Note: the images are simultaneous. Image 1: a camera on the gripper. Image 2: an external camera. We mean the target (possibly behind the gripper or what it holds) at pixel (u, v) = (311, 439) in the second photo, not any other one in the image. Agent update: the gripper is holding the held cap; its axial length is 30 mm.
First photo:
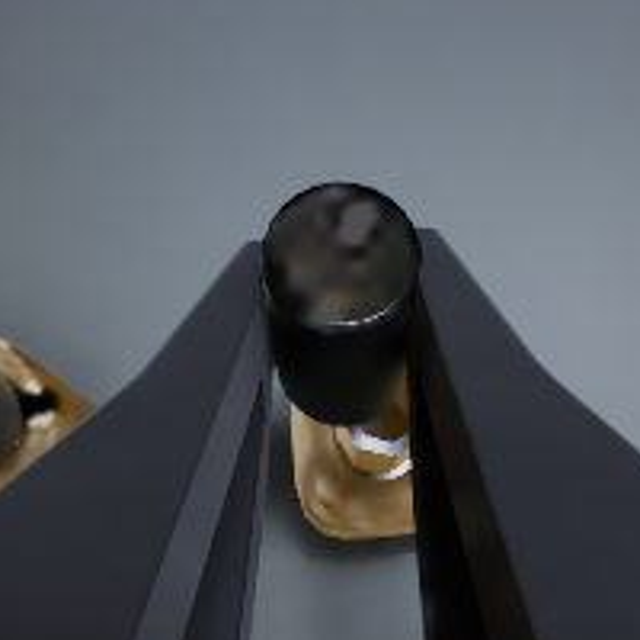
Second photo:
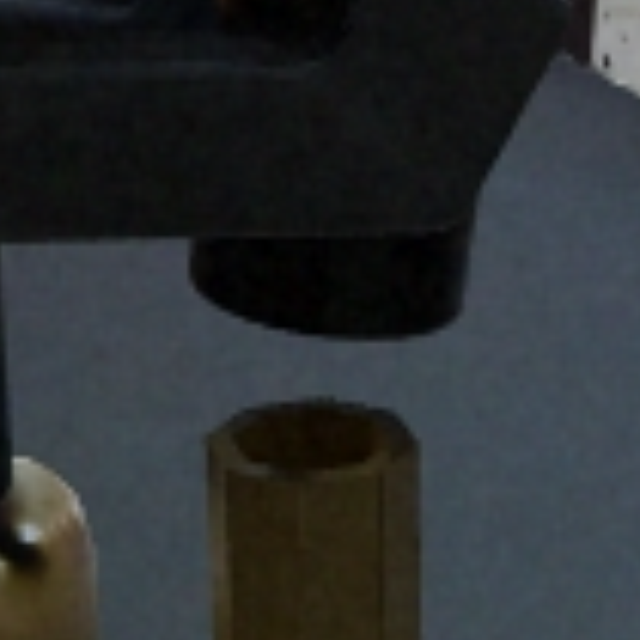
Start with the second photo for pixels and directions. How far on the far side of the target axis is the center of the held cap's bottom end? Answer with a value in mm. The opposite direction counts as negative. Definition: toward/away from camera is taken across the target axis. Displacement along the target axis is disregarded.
6.4

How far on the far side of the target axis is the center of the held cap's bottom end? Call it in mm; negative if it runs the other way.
6.4

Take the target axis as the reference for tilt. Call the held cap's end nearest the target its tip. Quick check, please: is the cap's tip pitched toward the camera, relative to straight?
Yes

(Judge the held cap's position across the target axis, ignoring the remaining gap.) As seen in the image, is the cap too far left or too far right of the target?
Too far right

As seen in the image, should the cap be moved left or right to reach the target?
Left

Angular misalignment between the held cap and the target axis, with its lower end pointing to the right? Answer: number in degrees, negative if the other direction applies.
-8

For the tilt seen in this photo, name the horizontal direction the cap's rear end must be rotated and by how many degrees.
Left, 8°

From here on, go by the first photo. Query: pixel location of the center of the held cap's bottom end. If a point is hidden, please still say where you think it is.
(342, 359)

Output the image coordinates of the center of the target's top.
(385, 402)

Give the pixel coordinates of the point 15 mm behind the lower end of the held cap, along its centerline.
(341, 310)

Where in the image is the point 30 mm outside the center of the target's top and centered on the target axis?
(397, 356)

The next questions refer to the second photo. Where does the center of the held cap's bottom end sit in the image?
(325, 301)

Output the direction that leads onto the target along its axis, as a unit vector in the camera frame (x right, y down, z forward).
[-0.02, 0.90, 0.44]

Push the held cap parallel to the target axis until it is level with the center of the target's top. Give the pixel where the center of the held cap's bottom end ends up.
(327, 393)

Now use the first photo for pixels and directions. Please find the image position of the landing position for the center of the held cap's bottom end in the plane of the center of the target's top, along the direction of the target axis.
(342, 367)

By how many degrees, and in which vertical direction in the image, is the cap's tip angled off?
9° down
